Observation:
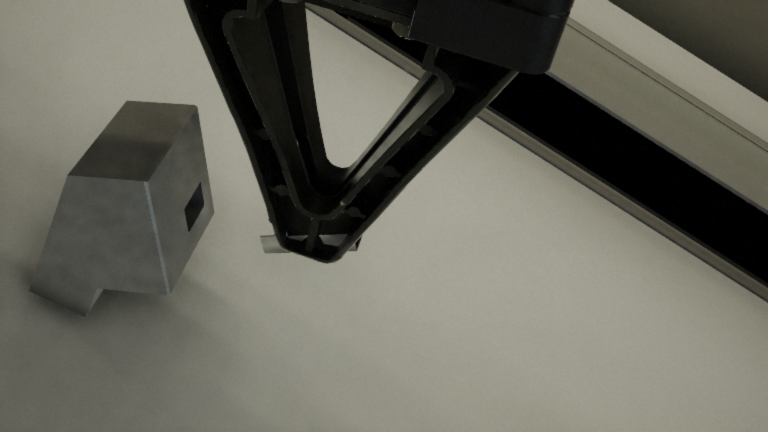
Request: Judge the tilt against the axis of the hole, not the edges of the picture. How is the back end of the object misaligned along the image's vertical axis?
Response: Tilted up
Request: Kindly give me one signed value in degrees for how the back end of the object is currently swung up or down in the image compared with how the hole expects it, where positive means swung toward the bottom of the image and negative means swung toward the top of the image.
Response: -6°
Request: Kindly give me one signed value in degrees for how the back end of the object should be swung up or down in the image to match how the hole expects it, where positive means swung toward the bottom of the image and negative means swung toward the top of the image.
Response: +6°
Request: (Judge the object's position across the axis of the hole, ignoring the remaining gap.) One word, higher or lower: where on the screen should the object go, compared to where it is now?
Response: higher
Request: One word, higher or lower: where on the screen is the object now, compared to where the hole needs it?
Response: lower
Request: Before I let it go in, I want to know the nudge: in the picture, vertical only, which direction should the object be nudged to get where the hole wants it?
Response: Up
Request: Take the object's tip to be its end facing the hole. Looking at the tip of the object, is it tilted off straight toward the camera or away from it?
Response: Away
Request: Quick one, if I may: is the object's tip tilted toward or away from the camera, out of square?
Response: Away
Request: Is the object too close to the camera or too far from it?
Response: Too close
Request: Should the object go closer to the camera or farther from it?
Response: Farther
